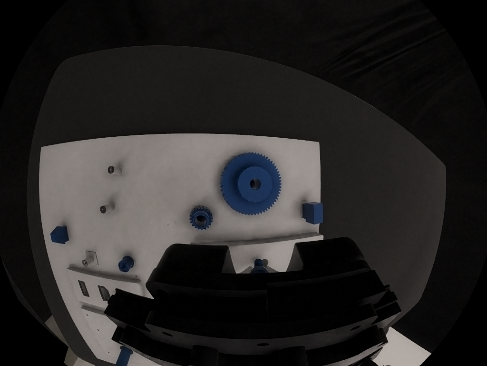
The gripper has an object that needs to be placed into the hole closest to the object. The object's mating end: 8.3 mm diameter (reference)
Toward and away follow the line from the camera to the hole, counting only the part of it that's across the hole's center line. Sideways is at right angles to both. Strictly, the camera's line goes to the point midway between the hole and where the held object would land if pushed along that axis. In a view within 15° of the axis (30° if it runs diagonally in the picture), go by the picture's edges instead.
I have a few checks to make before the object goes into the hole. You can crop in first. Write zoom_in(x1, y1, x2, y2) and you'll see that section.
zoom_in(210, 220, 310, 320)
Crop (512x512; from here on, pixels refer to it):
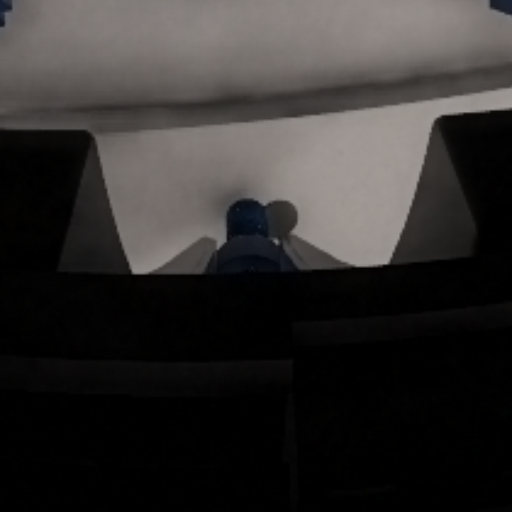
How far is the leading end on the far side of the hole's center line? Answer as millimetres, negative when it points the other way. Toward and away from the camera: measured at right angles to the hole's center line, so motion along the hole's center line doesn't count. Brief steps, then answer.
Leading end at [246, 215], hole at [277, 219]
Gap along the axis ≈ 3.5 mm
Pushed straight in, it lands at [241, 208]
Its miss has a component of 29.7 px nearer to the camera
Scale that way ≈ 4.1 px/mm
Offset = 29.7 / 4.1 = 7.2 mm
So: -7.2
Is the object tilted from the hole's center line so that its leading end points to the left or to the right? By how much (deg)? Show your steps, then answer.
Leading end at [246, 215]
20 mm back along its center line: [249, 263]
If it were straight, that would be at [278, 260]
The difference has a component of 25.1 px to the left
At about 5.58 px/mm, that's 25.1 / 5.58 = 4.5 mm
Its tail end leans asin(4.5 / 20) = 13° that way, so its leading end points to the right
So: Right, 13°
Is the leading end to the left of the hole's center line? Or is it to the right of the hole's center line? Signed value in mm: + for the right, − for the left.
-4.5
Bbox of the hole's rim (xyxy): [256, 200, 298, 238]
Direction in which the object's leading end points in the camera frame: [0.06, 0.00, 1.00]
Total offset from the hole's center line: 8.5 mm
